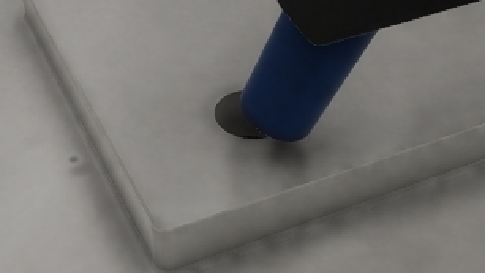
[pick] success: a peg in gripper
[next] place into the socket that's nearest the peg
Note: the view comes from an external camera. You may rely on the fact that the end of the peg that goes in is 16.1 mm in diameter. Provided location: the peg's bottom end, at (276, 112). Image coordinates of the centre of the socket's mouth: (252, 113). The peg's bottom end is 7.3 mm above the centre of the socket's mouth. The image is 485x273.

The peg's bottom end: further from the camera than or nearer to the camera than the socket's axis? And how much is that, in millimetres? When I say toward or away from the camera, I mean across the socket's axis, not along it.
8.5 mm nearer
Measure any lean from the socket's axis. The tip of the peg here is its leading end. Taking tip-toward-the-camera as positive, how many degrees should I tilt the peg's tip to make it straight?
6 degrees
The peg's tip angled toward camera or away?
away
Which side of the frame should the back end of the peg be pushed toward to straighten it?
Left
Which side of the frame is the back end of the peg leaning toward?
Right
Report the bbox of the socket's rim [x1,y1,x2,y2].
[214, 89, 291, 138]
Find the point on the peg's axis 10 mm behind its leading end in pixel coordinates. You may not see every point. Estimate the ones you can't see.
(296, 77)
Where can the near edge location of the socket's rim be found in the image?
(250, 138)
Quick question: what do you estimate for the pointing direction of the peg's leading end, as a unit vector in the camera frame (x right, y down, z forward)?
[-0.37, 0.49, 0.79]
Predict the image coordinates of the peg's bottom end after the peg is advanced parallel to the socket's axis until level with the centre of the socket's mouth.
(273, 140)
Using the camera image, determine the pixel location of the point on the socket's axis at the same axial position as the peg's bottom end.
(254, 85)
